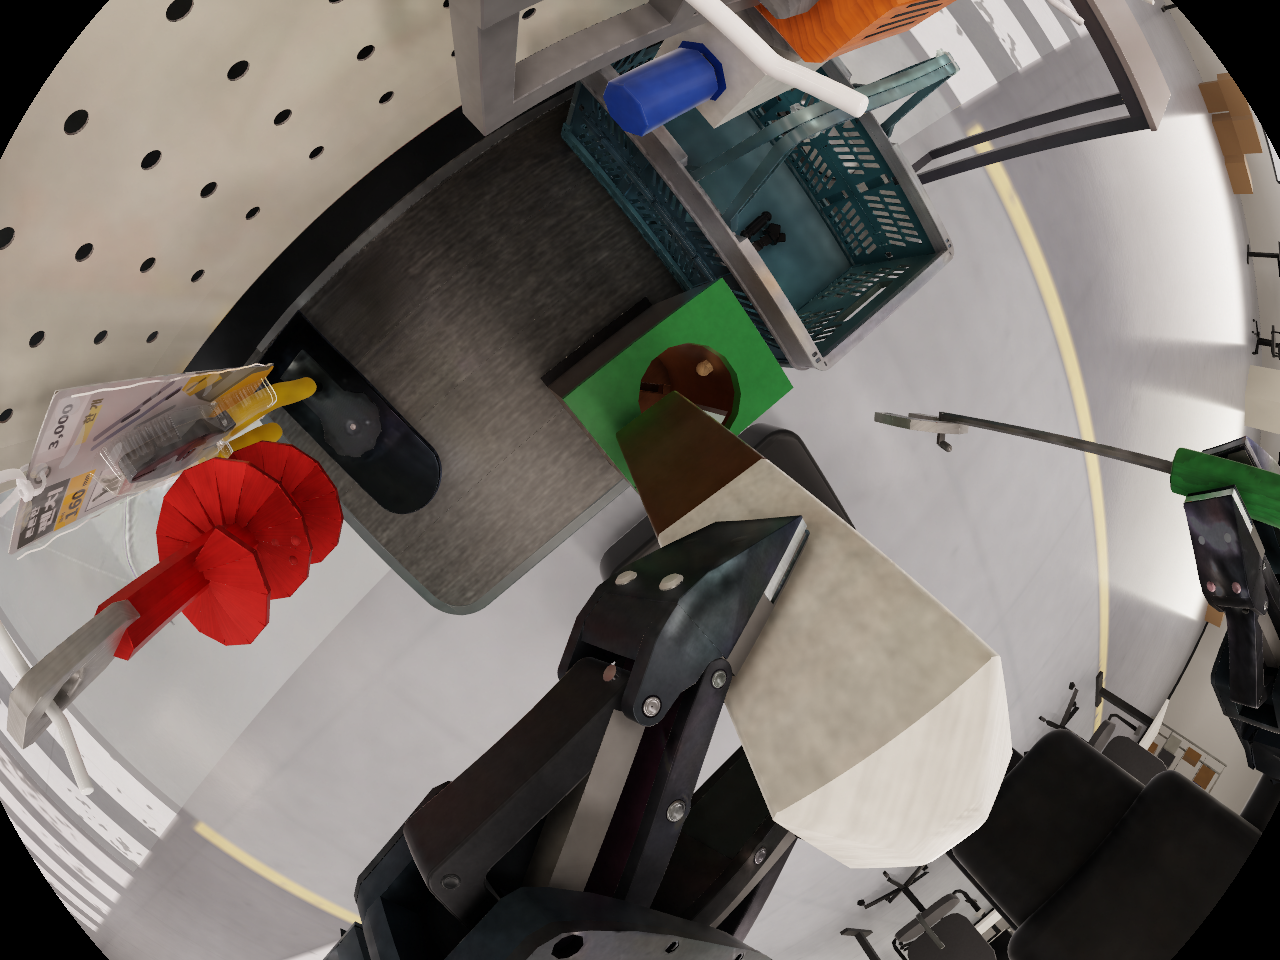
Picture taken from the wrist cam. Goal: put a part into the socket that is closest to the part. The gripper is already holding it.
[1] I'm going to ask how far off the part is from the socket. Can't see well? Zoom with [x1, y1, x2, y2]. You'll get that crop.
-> [510, 250, 830, 570]
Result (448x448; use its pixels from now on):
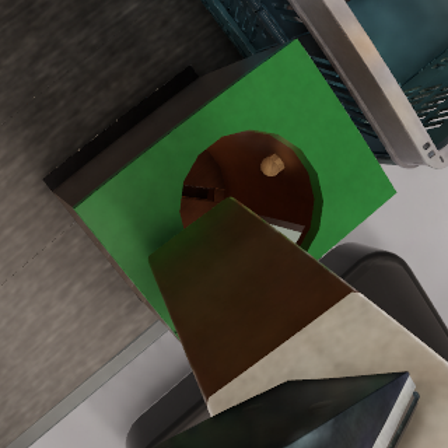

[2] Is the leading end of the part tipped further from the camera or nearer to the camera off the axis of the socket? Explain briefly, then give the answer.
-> Leading end at (215, 263)
50 mm back along its center line: (243, 299)
If it were straight, that would be at (256, 284)
The difference has a component of 6.9 px nearer to the camera
At about 2.65 px/mm, that's 6.9 / 2.65 = 2.6 mm
Its tail end leans asin(2.6 / 50) = 3° that way, so its leading end points further from the camera
So: Further

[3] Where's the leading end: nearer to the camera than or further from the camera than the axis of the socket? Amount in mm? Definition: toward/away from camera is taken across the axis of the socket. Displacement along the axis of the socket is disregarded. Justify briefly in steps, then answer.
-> Leading end at (215, 263), socket at (253, 206)
Gap along the axis ≈ 12.0 mm
Pushed straight in, it lands at (207, 259)
Its miss has a component of 26.4 px nearer to the camera
Scale that way ≈ 2.17 px/mm
Offset = 26.4 / 2.17 = 12.2 mm
So: Nearer, 12.2 mm

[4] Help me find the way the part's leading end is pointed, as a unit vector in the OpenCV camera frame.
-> [-0.15, -0.33, 0.93]

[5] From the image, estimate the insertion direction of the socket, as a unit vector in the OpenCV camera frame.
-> [-0.24, -0.23, 0.94]
